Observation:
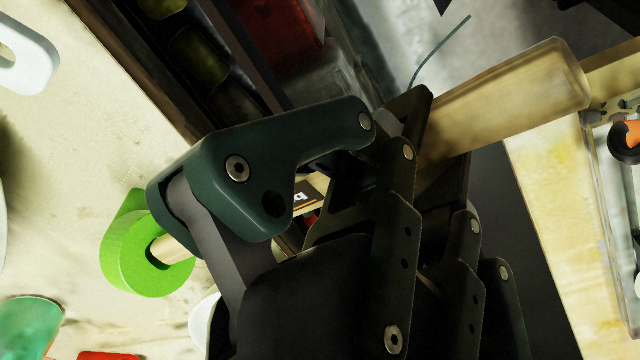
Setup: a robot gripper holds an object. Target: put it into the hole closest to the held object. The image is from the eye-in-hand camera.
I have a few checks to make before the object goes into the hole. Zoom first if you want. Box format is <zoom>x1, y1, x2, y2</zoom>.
<zoom>120, 210, 220, 310</zoom>
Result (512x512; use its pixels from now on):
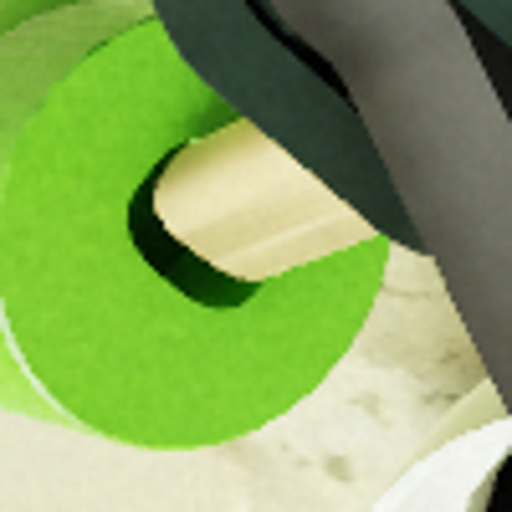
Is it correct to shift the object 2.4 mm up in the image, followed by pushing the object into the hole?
No. That move goes the wrong way. Tilt the object's tail end 14 degrees down in the image and 10 degrees away from the camera, pivoting on its leading end. Move the object 2.4 mm down in the image. Then push it straight in.
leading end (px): [229, 211]
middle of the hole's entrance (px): [210, 225]
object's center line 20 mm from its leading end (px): [292, 183]
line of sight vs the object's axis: 26 degrees
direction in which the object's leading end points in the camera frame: [-0.67, 0.30, 0.68]
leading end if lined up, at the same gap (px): [231, 229]
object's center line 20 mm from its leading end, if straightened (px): [308, 222]
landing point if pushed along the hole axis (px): [208, 208]
